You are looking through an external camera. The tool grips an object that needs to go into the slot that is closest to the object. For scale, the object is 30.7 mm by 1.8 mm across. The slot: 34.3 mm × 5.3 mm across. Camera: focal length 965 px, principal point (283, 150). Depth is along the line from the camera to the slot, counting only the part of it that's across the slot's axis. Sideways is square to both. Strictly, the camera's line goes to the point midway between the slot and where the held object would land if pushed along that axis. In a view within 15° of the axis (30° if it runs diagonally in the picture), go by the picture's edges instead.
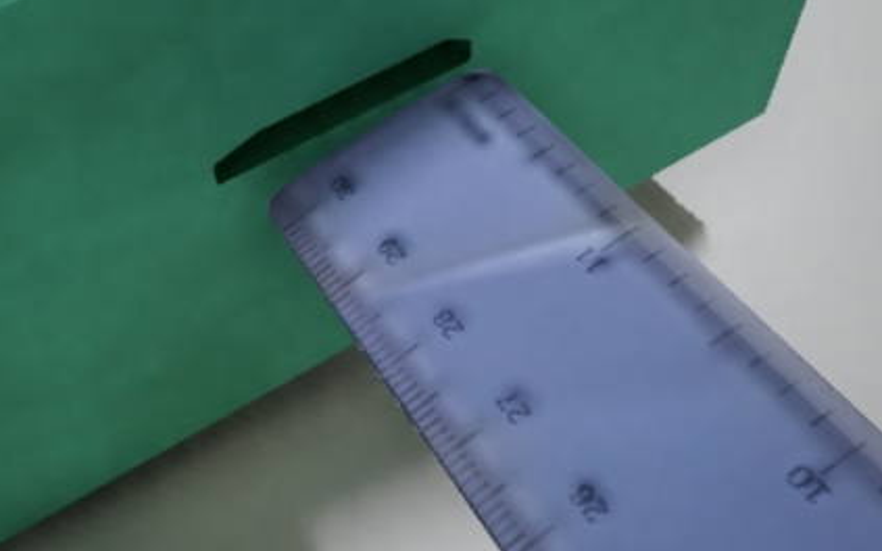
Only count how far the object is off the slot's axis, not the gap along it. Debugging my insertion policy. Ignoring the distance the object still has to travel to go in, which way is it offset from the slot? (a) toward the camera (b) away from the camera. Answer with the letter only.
b
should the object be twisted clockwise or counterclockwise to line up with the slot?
clockwise
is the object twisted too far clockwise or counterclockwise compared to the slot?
counterclockwise
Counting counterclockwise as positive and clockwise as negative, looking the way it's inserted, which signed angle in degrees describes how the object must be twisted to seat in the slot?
-11.2°
